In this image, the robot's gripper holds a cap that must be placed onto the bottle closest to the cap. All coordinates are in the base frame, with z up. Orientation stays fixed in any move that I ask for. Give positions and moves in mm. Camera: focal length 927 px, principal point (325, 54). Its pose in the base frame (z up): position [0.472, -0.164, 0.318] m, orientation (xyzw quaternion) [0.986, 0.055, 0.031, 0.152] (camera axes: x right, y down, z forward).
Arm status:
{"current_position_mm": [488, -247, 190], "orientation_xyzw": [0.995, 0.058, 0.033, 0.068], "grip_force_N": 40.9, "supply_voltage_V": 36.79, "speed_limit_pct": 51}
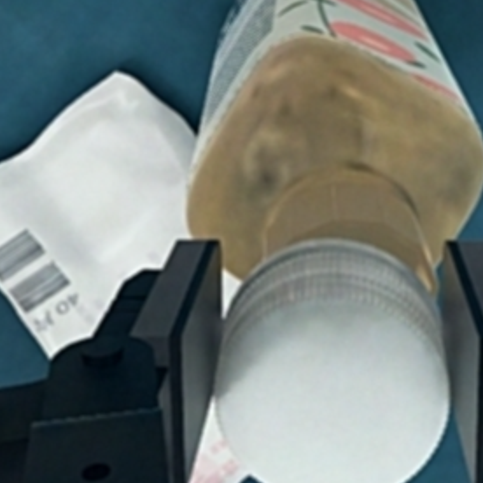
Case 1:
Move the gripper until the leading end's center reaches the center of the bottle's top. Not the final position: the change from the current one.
[3, 3, -9]

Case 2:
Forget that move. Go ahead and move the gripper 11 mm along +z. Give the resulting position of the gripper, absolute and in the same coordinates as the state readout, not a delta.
[488, -247, 201]
